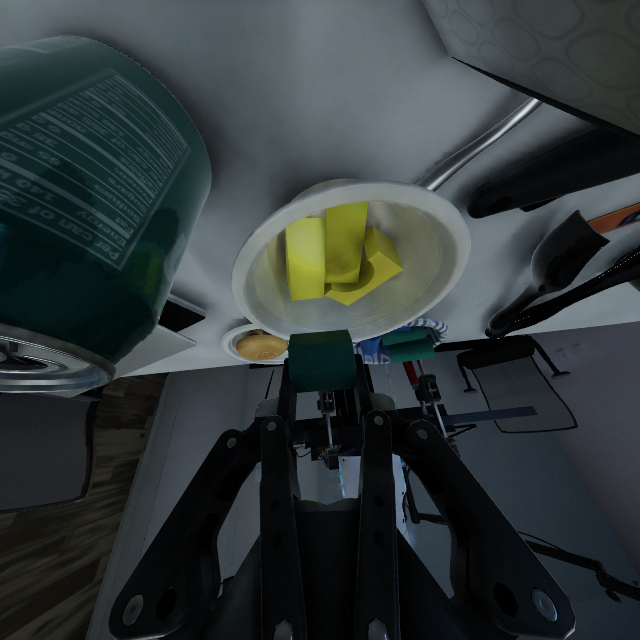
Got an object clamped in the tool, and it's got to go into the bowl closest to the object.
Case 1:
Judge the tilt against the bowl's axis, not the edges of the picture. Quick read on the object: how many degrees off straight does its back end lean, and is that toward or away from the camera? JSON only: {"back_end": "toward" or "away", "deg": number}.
{"back_end": "away", "deg": 10}
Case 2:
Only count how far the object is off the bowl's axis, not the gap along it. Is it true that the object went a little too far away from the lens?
Yes
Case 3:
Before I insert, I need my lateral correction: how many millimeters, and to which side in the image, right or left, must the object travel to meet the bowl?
23 mm, right
